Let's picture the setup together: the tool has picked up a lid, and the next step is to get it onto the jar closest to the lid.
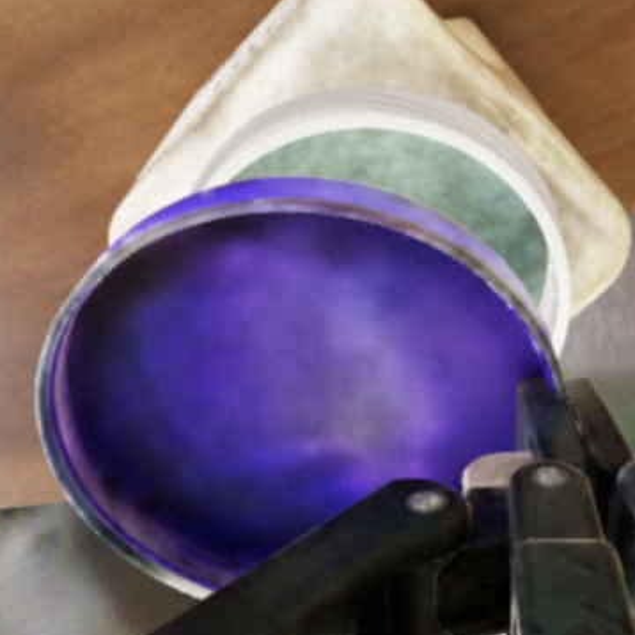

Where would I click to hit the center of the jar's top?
[368, 320]
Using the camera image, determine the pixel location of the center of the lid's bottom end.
[308, 406]
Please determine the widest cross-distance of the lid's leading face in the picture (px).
497 px
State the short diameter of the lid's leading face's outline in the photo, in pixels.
395 px
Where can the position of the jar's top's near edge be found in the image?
[377, 113]
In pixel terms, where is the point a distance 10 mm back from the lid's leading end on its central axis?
[302, 438]
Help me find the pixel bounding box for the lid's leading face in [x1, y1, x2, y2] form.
[62, 172, 555, 573]
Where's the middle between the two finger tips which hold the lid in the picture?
[550, 423]
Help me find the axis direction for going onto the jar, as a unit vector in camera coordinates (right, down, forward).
[-0.03, -0.51, 0.86]
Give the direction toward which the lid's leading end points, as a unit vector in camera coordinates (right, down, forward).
[0.05, -0.58, 0.82]
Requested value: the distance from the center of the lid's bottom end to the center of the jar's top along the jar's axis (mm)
11.4 mm
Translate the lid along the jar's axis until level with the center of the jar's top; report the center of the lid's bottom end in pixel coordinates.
[310, 376]
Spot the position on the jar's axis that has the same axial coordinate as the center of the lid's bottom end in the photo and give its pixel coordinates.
[369, 347]
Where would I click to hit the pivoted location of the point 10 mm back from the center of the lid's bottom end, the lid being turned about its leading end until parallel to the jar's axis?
[306, 434]
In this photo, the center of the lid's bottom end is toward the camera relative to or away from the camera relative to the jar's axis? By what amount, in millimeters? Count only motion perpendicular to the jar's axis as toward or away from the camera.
Away, 14.0 mm
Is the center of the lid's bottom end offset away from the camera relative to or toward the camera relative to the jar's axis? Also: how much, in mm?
Away, 14.0 mm
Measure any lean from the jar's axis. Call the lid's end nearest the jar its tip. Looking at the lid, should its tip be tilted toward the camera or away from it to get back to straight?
away
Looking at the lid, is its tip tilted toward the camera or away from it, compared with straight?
toward
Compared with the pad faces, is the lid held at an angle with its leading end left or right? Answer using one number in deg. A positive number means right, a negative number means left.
2
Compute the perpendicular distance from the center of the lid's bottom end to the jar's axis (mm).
18.3 mm
